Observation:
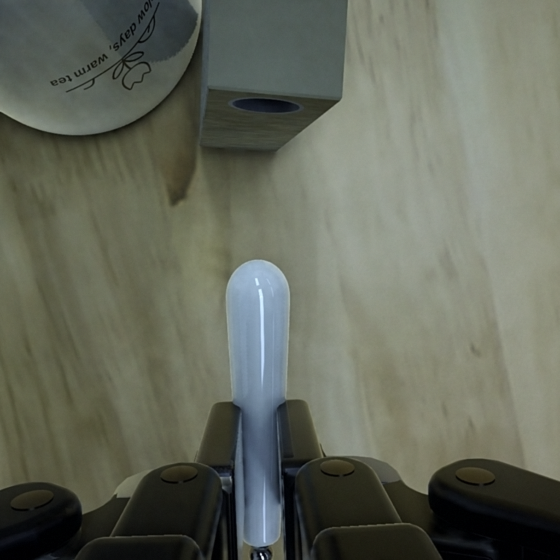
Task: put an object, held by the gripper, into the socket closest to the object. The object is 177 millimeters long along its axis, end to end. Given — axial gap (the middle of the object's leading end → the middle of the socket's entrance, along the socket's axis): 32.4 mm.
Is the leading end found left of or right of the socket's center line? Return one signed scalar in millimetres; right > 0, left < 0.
-0.3
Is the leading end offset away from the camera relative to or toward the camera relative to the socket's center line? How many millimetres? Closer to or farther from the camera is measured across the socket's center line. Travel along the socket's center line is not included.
Toward, 2.4 mm
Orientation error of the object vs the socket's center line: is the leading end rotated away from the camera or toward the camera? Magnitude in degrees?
Away, 3°
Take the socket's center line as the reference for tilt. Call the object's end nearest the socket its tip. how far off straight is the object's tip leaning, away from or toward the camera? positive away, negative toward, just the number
+3°
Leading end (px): [257, 259]
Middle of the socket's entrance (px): [266, 106]
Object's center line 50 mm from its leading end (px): [260, 490]
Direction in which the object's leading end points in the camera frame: [-0.01, -1.00, -0.05]
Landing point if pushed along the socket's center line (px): [264, 103]
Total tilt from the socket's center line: 4°
